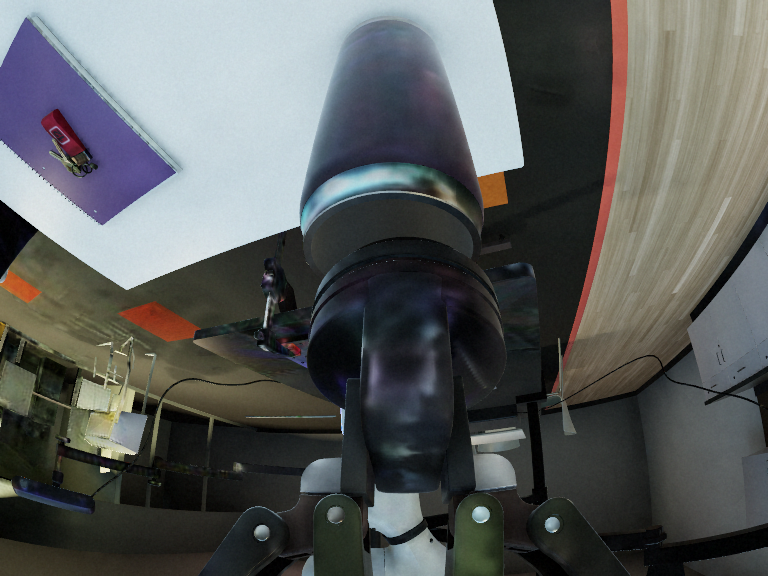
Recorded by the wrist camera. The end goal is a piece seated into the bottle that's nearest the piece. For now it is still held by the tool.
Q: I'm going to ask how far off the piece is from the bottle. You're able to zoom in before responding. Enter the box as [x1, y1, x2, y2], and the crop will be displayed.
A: [220, 110, 670, 560]
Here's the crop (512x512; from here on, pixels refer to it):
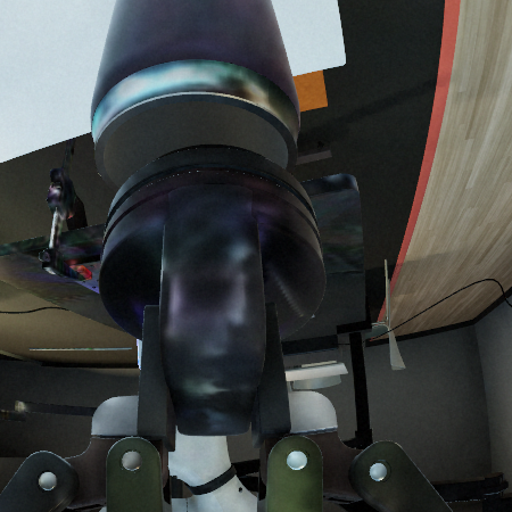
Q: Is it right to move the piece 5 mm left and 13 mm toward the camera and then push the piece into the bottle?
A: Not yet. Tilt the piece's rear end 20.8 degrees away from the camera, pivoting on its leading end. Then make that move, and slide it straight in.
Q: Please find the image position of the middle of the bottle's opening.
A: [196, 166]
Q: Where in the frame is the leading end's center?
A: [211, 222]
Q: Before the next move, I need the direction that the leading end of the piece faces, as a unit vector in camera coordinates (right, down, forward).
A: [0.03, -0.63, 0.78]
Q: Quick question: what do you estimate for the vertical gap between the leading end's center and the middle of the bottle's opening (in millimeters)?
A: 17 mm
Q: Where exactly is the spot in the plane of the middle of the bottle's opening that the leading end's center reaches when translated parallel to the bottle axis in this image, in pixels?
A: [209, 184]
